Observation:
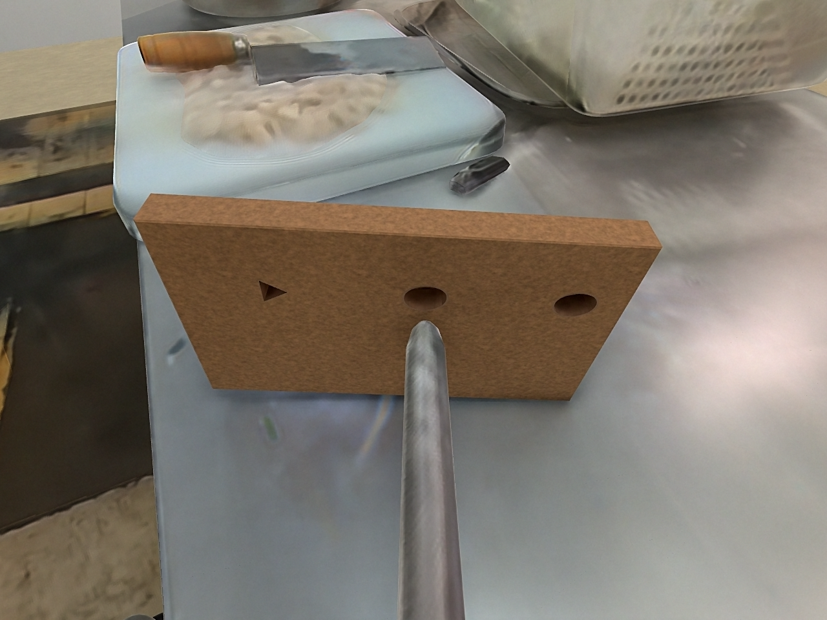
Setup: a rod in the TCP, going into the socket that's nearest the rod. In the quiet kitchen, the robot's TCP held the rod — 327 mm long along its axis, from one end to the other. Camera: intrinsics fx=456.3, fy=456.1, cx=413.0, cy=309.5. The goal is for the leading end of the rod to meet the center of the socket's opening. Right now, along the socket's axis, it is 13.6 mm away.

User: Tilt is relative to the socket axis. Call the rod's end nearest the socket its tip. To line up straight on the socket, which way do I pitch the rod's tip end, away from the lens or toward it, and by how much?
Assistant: Toward the lens, 7°
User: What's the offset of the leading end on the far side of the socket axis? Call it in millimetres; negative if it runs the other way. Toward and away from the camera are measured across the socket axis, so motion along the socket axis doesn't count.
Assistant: +0.5
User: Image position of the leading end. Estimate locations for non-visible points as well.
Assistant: (425, 324)
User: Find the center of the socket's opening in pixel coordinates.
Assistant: (425, 298)
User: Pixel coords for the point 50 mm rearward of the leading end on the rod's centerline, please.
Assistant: (428, 432)
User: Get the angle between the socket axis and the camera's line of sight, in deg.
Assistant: 46 deg
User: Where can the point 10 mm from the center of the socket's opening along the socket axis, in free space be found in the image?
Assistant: (425, 316)
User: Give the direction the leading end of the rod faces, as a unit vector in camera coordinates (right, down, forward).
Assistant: [0.00, -0.65, 0.76]
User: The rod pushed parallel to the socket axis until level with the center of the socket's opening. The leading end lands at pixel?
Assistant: (424, 299)
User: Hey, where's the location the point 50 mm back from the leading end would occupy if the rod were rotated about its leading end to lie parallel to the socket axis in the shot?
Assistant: (428, 442)
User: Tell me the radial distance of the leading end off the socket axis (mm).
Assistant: 0.6 mm
